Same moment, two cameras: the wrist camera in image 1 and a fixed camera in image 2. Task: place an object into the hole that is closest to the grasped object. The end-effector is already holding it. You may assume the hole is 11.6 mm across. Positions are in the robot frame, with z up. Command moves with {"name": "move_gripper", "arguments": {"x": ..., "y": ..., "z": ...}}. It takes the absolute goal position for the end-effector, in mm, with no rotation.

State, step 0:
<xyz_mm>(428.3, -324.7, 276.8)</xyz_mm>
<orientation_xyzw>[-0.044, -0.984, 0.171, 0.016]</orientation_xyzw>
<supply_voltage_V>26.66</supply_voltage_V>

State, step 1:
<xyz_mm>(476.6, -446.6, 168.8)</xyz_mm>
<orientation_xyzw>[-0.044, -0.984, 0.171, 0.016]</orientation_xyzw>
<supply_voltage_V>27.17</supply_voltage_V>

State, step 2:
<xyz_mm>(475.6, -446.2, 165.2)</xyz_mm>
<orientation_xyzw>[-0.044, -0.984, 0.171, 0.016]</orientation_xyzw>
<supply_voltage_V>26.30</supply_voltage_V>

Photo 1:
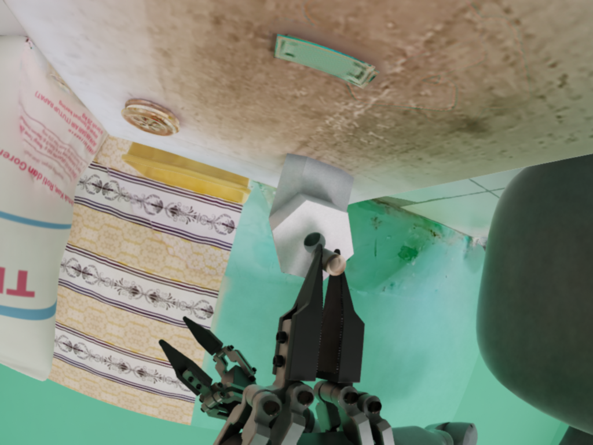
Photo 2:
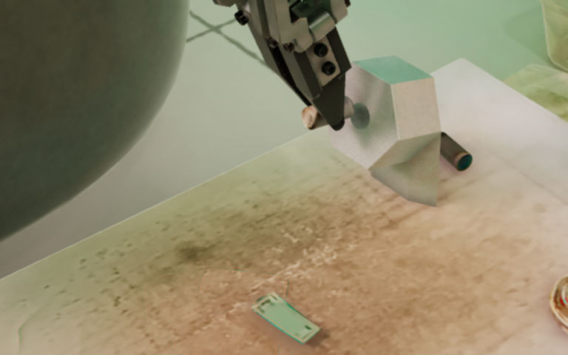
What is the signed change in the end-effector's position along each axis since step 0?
(47.3, -121.5, -111.6)

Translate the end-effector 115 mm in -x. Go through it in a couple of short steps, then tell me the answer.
Now at (475.6, -446.2, 165.2)
Move by (-115.0, 0.0, 0.0)
x: 475.6 - 115.0 = 360.6
y: -446.2 + 0.0 = -446.2
z: 165.2 + 0.0 = 165.2
=> {"name": "move_gripper", "arguments": {"x": 360.6, "y": -446.2, "z": 165.2}}
